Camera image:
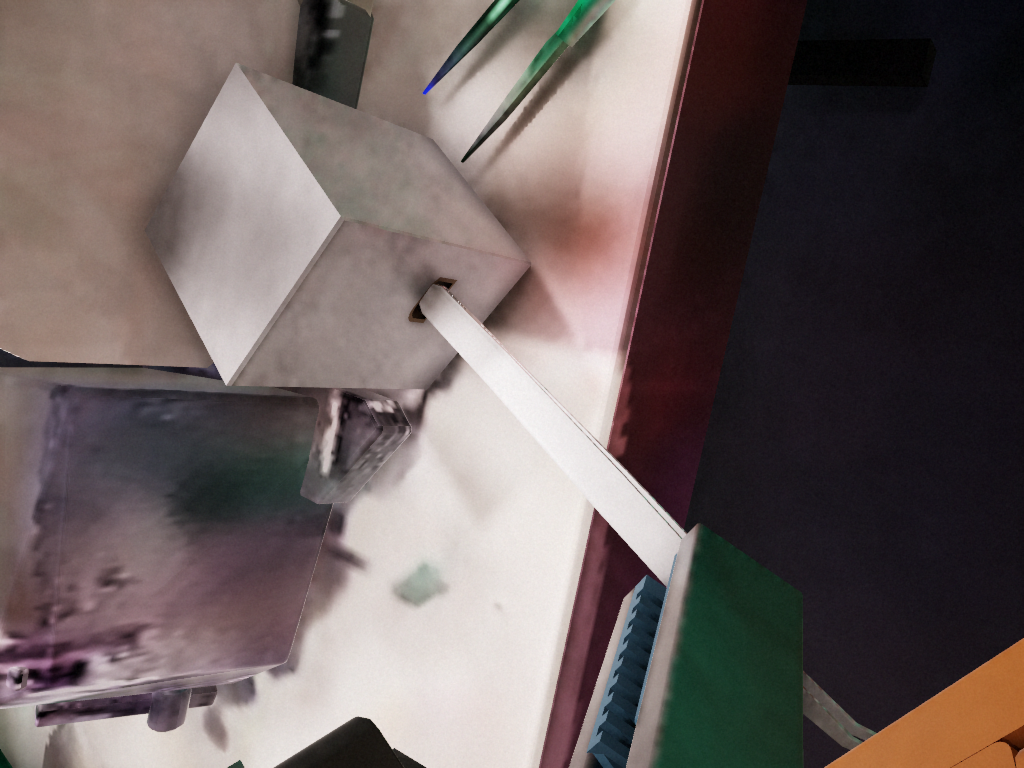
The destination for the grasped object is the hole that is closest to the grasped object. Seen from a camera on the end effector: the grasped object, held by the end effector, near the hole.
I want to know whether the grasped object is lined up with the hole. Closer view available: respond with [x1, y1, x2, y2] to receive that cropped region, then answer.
[350, 220, 530, 400]
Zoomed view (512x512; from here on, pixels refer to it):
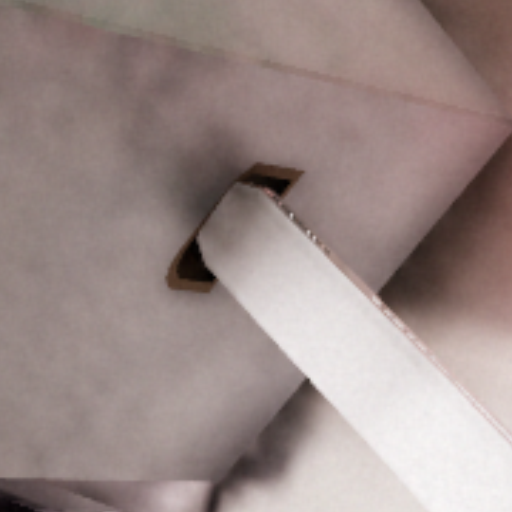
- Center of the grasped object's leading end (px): (220, 210)
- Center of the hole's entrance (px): (228, 228)
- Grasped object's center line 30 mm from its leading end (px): (466, 468)
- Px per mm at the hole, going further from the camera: 6.6
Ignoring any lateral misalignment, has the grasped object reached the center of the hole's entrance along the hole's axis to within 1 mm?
Yes
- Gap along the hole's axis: 0.5 mm
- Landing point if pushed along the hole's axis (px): (217, 205)
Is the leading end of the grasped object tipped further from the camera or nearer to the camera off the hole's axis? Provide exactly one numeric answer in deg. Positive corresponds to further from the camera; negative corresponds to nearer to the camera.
-5
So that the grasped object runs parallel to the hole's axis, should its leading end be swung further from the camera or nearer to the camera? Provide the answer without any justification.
Further
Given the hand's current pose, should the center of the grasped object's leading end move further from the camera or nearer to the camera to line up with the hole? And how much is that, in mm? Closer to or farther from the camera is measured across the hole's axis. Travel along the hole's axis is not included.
Further, 3.7 mm
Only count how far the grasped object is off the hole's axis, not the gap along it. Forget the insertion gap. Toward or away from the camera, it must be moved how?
Away from the camera
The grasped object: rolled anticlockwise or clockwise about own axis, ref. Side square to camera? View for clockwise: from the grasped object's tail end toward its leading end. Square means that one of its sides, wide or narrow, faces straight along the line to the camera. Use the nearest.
Anticlockwise
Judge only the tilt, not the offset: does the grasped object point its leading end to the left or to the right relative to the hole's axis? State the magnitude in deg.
Left, 8 degrees
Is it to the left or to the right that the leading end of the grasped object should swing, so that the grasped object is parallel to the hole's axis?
Right
